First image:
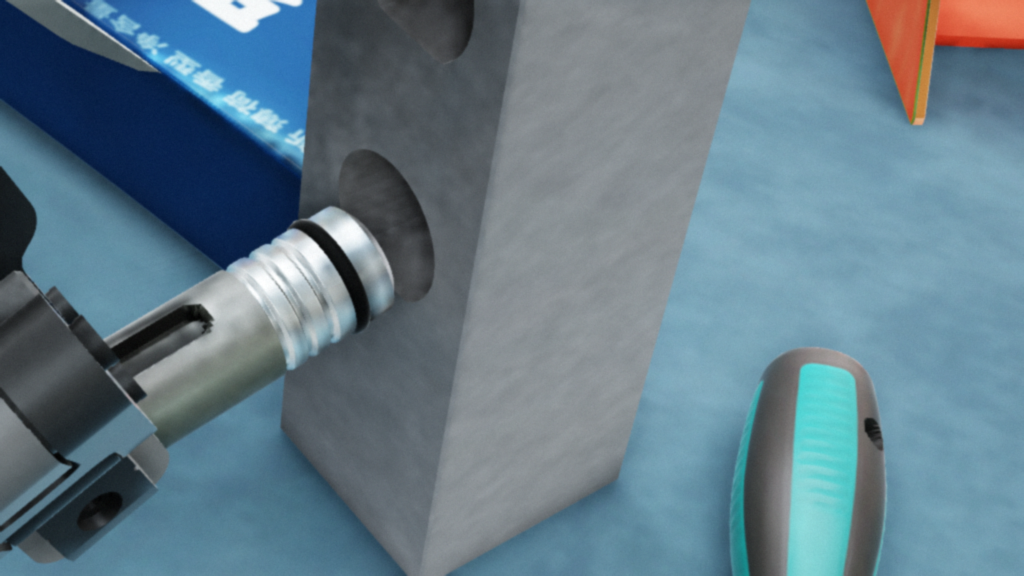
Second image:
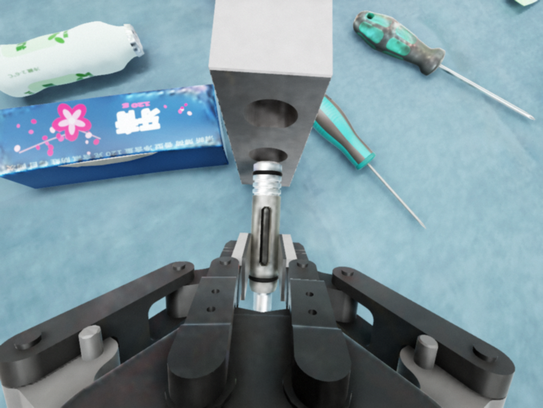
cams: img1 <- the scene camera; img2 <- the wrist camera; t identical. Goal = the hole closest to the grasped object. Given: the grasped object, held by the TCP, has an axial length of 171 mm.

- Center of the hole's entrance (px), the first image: (385, 226)
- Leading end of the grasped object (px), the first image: (366, 253)
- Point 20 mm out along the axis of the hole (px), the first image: (269, 276)
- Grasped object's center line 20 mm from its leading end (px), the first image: (252, 322)
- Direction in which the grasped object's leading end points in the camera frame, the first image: [0.78, -0.50, 0.38]
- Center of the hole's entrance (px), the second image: (268, 155)
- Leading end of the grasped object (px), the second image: (267, 163)
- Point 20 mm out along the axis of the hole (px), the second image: (266, 188)
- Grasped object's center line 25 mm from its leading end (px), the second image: (266, 203)
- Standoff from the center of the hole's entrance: 3 mm
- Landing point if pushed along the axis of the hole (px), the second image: (268, 158)
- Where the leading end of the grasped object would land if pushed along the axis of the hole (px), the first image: (383, 246)
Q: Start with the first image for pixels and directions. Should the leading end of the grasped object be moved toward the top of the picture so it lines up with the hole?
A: Yes
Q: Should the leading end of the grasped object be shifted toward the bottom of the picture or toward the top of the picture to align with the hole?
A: Up
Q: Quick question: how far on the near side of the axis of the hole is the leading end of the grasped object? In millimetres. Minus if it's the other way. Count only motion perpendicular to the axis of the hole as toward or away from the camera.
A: -3
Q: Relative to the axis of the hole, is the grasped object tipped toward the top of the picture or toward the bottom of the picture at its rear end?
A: Down
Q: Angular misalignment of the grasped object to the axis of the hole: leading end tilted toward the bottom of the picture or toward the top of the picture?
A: Up
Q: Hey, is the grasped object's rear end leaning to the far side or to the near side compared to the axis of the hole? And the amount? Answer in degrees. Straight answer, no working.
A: Far side, 8 deg
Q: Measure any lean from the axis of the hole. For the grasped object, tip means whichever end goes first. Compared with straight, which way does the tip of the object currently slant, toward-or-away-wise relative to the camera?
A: Toward the camera
